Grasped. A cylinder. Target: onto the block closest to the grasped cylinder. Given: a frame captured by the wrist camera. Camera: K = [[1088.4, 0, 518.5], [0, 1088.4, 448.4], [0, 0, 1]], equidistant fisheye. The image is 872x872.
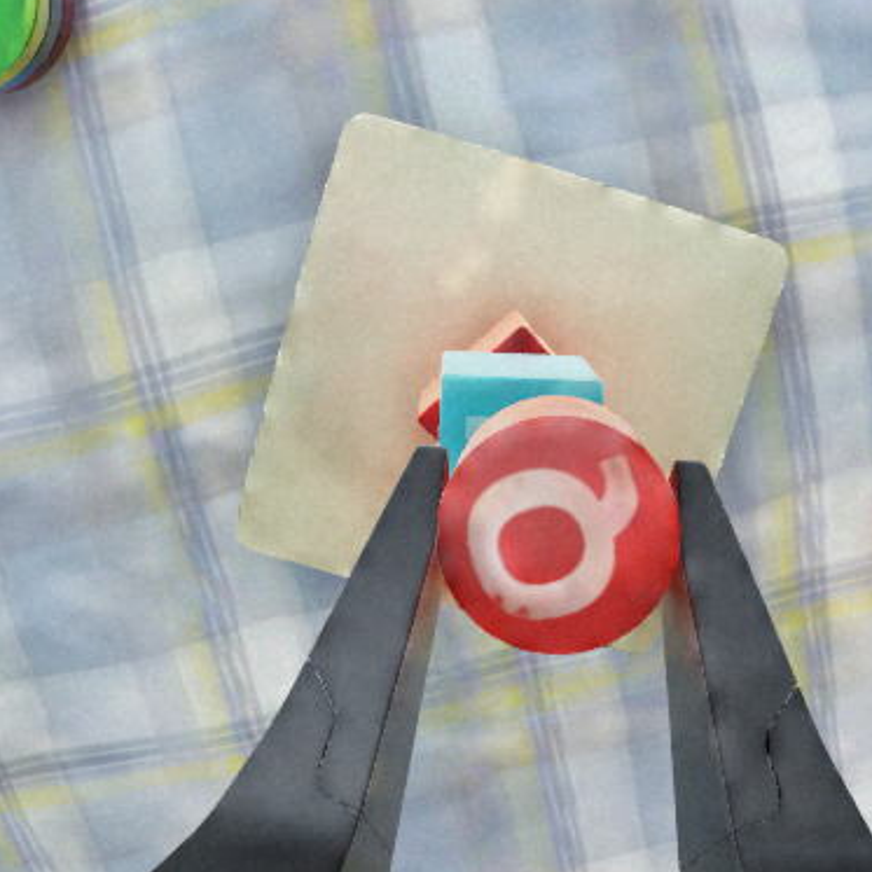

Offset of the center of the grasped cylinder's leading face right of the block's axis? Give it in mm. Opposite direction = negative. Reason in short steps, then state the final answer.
Leading end at [555, 497], block at [519, 458]
Gap along the axis ≈ 32.8 mm
Pushed straight on, it lands at [537, 446]
Its miss has a component of 18.6 px right
Scale that way ≈ 5.62 px/mm
Offset = 18.6 / 5.62 = 3.3 mm
So: 3.3
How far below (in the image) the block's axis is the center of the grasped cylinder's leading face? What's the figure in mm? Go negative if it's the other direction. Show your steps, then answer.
Leading end at [555, 497], block at [519, 458]
Gap along the axis ≈ 32.8 mm
Pushed straight on, it lands at [537, 446]
Its miss has a component of 12.0 px up in the image
Scale that way ≈ 5.47 px/mm
Offset = 12.0 / 5.47 = 2.2 mm
So: -2.2
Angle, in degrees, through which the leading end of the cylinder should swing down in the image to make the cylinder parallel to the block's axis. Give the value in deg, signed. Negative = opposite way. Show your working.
Leading end at [555, 497]
20 mm back along its center line: [557, 525]
If it were straight, that would be at [569, 539]
The difference has a component of 13.7 px up in the image
At about 7.29 px/mm, that's 13.7 / 7.29 = 1.9 mm
Its back end leans asin(1.9 / 20) = 5° that way, so its leading end points down in the image
So: -5
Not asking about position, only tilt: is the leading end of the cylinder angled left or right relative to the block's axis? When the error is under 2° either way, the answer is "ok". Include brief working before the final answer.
Leading end at [555, 497]
20 mm back along its center line: [557, 525]
If it were straight, that would be at [569, 539]
The difference has a component of 12.0 px left
At about 7.63 px/mm, that's 12.0 / 7.63 = 1.6 mm
Its back end leans asin(1.6 / 20) = 5° that way, so its leading end points right
So: Right
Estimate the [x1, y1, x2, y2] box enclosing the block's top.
[434, 373, 606, 539]
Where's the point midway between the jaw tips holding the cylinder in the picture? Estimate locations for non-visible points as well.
[546, 468]
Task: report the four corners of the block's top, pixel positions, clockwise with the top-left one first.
[440, 373], [606, 380], [594, 539], [434, 535]
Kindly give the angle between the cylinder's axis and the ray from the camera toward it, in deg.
11°
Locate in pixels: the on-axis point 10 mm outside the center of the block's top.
[522, 473]
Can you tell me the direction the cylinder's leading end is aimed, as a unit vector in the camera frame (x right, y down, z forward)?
[0.02, -0.14, 0.99]
